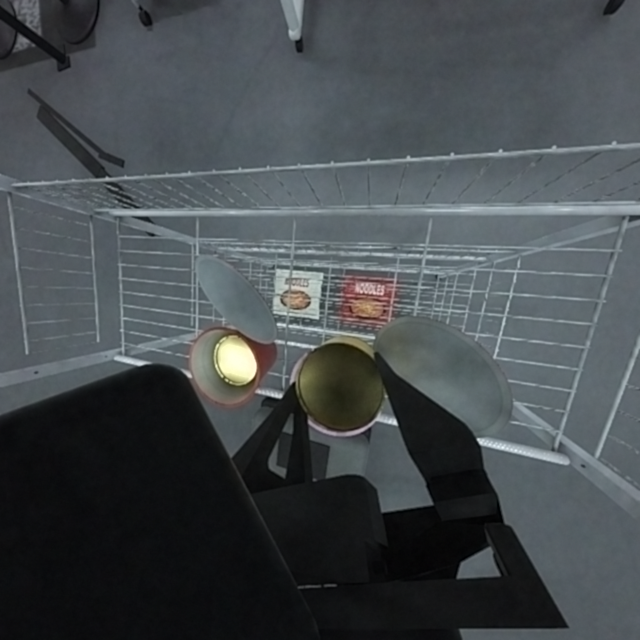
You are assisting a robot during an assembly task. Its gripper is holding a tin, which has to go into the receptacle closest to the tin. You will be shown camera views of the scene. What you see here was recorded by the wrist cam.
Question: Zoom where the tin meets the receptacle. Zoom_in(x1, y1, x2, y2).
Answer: zoom_in(240, 200, 490, 450)
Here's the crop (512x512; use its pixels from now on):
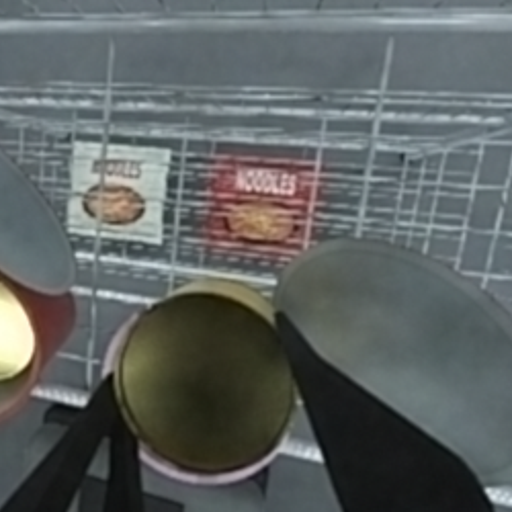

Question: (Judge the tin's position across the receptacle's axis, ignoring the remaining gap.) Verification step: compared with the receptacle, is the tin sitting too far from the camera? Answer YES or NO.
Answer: NO

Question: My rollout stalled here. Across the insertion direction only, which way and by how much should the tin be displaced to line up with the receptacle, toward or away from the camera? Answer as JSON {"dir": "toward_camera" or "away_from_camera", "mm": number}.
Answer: {"dir": "away_from_camera", "mm": 30.9}

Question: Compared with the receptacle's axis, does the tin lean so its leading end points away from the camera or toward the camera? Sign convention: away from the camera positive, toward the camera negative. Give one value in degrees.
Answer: +4
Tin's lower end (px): [216, 349]
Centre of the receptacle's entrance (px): [193, 391]
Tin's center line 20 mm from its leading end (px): [209, 364]
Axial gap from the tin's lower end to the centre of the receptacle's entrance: 15.7 mm
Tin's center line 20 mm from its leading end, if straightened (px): [210, 367]
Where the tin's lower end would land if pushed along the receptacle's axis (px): [220, 336]
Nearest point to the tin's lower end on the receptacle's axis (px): [187, 407]
